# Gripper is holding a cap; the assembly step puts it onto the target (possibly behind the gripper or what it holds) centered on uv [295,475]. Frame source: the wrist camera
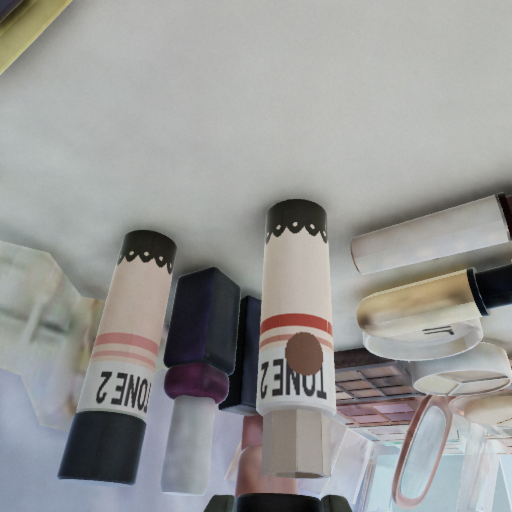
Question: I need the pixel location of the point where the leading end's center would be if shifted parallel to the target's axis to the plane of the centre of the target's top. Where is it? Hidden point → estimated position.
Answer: [279, 477]
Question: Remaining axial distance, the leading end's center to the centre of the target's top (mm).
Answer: 4 mm
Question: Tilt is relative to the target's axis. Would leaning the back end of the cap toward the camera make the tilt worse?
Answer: Yes
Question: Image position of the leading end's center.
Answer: [278, 497]
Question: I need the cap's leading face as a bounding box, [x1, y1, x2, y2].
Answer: [236, 492, 322, 502]
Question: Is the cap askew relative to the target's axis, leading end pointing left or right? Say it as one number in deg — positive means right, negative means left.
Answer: -1
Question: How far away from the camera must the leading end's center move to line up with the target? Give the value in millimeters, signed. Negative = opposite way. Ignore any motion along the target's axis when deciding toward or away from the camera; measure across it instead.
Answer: -7
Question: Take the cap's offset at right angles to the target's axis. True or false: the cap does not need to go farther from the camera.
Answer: True
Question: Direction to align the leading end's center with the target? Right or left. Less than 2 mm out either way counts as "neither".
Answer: right
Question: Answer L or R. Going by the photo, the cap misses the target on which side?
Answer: L
